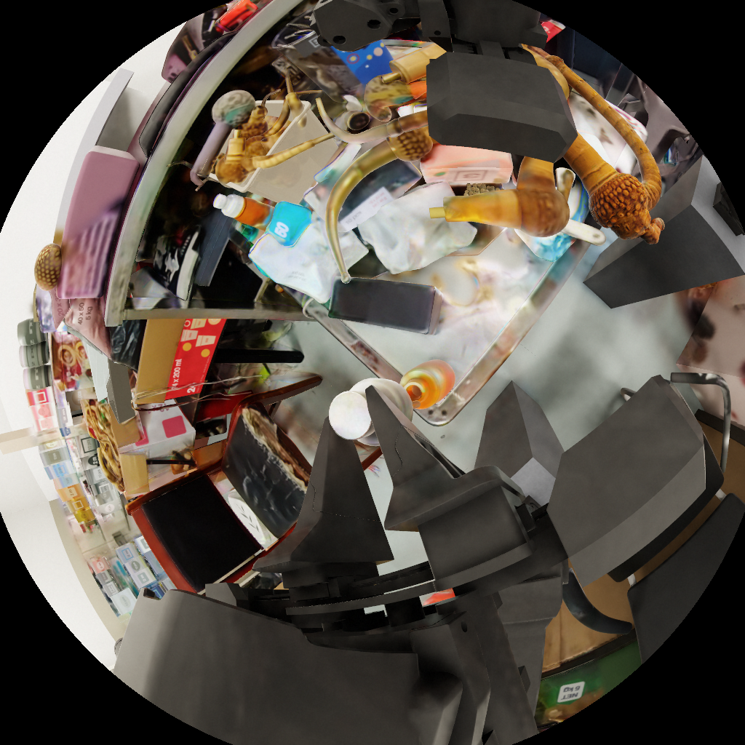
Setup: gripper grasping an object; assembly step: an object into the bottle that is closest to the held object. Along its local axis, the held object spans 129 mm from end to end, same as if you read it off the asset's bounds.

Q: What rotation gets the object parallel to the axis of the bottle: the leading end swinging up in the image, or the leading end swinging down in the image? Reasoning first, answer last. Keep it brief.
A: Leading end at (417, 404)
50 mm back along its center line: (400, 406)
If it were straight, that would be at (397, 419)
The difference has a component of 12.9 px up in the image
At about 1.33 px/mm, that's 12.9 / 1.33 = 9.7 mm
Its rear end leans asin(9.7 / 50) = 11° that way, so its leading end points down in the image
So: up
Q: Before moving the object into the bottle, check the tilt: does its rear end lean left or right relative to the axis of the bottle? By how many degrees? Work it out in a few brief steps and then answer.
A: Leading end at (417, 404)
50 mm back along its center line: (400, 406)
If it were straight, that would be at (397, 419)
The difference has a component of 2.2 px right
At about 1.31 px/mm, that's 2.2 / 1.31 = 1.7 mm
Its rear end leans asin(1.7 / 50) = 2° that way, so its leading end points left
So: right, 2°
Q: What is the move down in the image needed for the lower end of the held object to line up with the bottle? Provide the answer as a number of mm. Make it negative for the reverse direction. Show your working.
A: Leading end at (417, 404), bottle at (413, 392)
Gap along the axis ≈ 4.3 mm
Pushed straight in, it lands at (418, 403)
Its miss has a component of 9.7 px down in the image
Scale that way ≈ 1.08 px/mm
Offset = 9.7 / 1.08 = 9.0 mm
So: -9.0
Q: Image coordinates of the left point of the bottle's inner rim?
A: (405, 392)
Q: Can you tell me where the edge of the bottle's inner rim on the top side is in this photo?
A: (413, 384)
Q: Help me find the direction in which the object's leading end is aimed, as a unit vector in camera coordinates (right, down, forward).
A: [0.40, 0.07, 0.91]
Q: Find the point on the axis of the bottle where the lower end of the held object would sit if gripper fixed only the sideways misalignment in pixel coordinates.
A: (411, 393)
